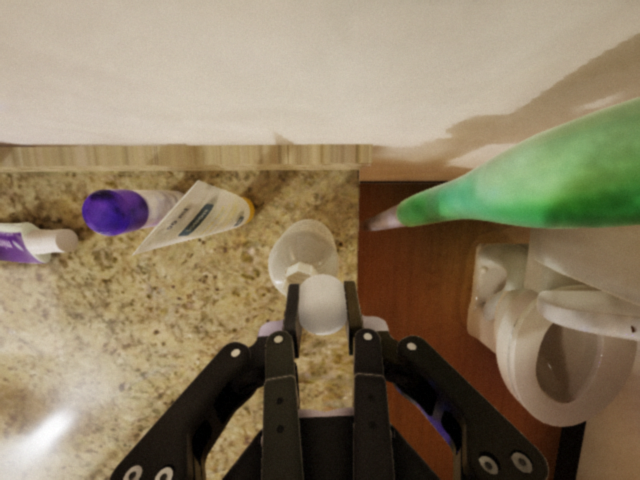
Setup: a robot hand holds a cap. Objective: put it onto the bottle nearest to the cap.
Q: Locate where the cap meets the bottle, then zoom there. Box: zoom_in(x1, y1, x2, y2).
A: zoom_in(260, 210, 400, 350)
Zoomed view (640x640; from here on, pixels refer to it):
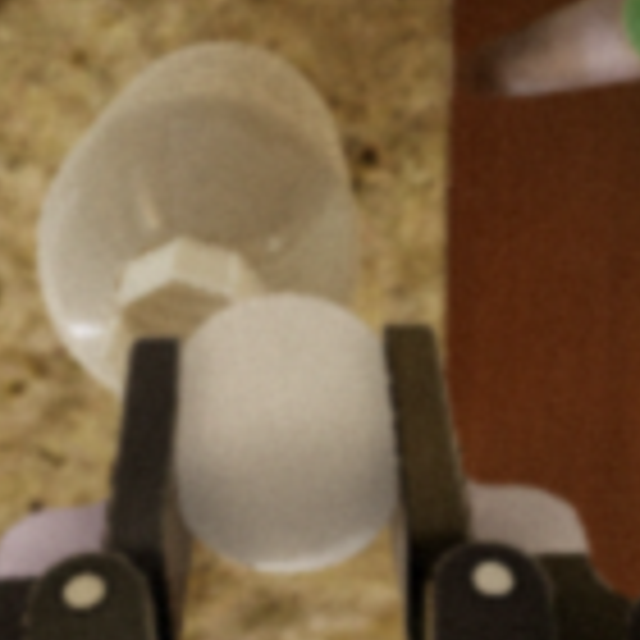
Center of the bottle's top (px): [181, 351]
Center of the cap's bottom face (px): [284, 382]
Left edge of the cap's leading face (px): [176, 376]
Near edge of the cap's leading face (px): [294, 292]
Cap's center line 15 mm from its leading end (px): [286, 459]
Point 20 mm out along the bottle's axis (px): [170, 406]
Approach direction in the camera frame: [0.00, -0.17, 0.99]
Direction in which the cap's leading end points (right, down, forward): [-0.01, -0.45, 0.89]
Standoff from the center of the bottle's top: 6.4 mm
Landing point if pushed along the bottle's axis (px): [283, 366]
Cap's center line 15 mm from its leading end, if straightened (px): [286, 427]
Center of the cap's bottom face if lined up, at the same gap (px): [177, 367]

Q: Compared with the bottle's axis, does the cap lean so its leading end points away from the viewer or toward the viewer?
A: Toward

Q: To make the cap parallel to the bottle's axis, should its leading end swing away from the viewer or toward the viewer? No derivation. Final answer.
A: Away

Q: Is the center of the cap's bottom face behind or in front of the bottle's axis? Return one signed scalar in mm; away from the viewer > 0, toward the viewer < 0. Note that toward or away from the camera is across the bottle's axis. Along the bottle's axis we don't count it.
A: 0.9

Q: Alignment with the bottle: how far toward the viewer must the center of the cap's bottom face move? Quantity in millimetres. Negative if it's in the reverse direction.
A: 0.9
